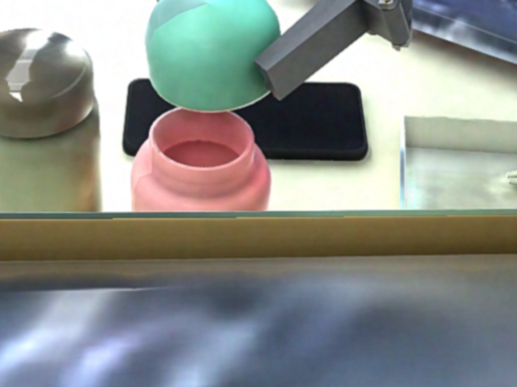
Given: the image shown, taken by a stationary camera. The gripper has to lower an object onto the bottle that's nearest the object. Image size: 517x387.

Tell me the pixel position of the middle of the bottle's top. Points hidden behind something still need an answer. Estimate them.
[201, 137]

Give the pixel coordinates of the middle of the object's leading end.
[216, 69]

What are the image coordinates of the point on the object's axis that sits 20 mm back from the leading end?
[212, 38]

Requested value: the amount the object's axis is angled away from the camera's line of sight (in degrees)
54.2

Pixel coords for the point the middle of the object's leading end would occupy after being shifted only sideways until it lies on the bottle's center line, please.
[202, 98]

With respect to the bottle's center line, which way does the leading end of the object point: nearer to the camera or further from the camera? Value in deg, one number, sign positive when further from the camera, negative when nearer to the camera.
2.0

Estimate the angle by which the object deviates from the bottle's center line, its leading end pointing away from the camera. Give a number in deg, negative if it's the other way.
2.0

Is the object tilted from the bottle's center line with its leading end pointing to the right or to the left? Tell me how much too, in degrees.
7.7° right

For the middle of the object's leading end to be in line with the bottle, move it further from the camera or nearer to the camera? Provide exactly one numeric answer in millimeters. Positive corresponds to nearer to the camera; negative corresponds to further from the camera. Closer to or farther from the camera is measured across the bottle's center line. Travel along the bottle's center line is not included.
25.9

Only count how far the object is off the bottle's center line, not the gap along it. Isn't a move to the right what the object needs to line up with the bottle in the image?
No
